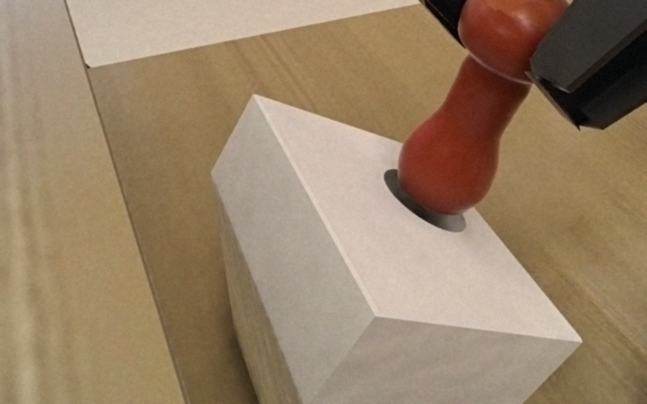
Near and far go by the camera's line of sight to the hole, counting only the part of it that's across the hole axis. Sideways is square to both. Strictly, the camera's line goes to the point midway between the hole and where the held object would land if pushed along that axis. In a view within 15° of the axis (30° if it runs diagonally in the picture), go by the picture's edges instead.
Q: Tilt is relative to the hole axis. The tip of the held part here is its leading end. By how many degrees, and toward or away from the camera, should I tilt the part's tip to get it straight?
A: 14.8 degrees, toward the camera.

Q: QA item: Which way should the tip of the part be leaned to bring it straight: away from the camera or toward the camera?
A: The tip should be leaned 14.8° toward the camera.

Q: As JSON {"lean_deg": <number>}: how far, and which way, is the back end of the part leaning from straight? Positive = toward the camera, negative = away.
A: {"lean_deg": 14.8}

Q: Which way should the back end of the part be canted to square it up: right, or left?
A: It should be canted right.
